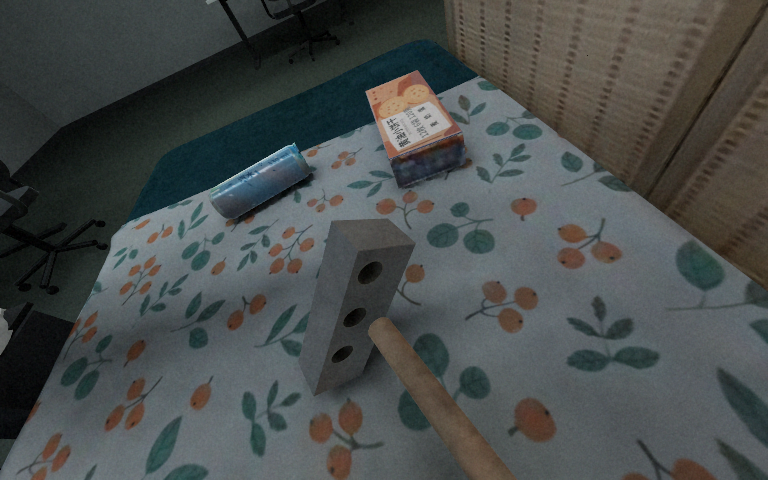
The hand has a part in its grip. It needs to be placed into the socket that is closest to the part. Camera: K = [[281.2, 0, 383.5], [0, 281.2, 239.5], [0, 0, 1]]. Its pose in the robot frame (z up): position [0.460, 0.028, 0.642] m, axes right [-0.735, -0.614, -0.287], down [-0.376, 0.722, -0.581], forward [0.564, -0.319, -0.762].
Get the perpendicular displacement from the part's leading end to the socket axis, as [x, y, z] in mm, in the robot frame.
[2.3, 8.8, -2.8]
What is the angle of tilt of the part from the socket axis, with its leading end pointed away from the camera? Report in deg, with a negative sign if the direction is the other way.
1
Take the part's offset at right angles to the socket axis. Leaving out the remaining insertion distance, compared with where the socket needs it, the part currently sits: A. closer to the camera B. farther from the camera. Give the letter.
A
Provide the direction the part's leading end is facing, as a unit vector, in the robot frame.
[0.97, -0.25, -0.02]
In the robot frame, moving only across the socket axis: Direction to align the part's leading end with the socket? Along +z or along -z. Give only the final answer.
-z
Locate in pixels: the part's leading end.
(376, 323)
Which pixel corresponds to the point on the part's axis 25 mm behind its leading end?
(399, 353)
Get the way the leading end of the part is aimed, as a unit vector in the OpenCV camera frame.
[-0.56, -0.53, 0.64]
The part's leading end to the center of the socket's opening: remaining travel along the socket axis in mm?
15 mm
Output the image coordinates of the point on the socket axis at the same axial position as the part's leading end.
(366, 334)
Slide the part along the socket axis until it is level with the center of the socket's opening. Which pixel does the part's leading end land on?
(364, 307)
